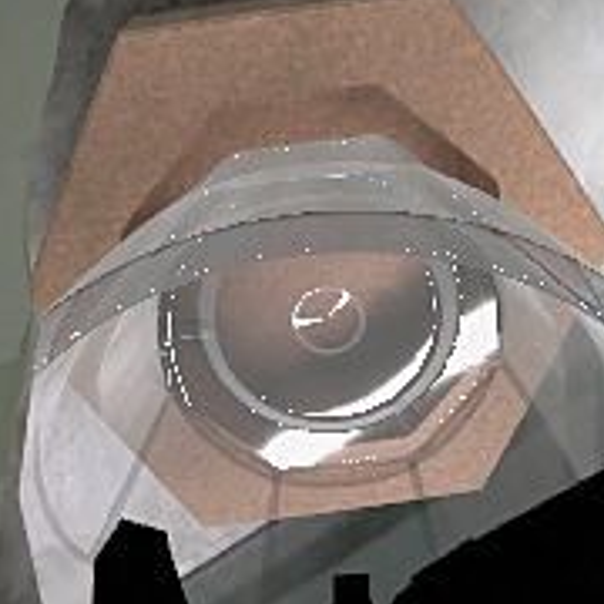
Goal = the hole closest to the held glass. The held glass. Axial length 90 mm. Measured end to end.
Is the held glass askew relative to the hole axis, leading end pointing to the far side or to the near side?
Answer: far side

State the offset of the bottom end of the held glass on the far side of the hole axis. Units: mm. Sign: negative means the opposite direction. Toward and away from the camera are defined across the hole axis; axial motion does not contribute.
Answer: +4

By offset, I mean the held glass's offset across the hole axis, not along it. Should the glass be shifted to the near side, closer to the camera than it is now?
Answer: Yes

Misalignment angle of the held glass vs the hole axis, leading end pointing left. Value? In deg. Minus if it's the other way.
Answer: -4.3

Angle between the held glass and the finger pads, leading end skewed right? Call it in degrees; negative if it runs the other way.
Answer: -0.8

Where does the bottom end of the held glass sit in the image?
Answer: [328, 313]

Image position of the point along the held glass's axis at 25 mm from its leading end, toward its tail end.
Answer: [332, 370]

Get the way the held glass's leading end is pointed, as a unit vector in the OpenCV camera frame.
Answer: [0.11, -0.32, 0.94]

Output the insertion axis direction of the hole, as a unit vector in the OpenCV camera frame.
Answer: [0.03, -0.33, 0.94]

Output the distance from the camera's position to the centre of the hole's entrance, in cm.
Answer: 18.1 cm

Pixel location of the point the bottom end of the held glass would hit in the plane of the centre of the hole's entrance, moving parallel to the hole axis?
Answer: [324, 300]

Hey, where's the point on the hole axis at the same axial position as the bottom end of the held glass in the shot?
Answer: [323, 293]
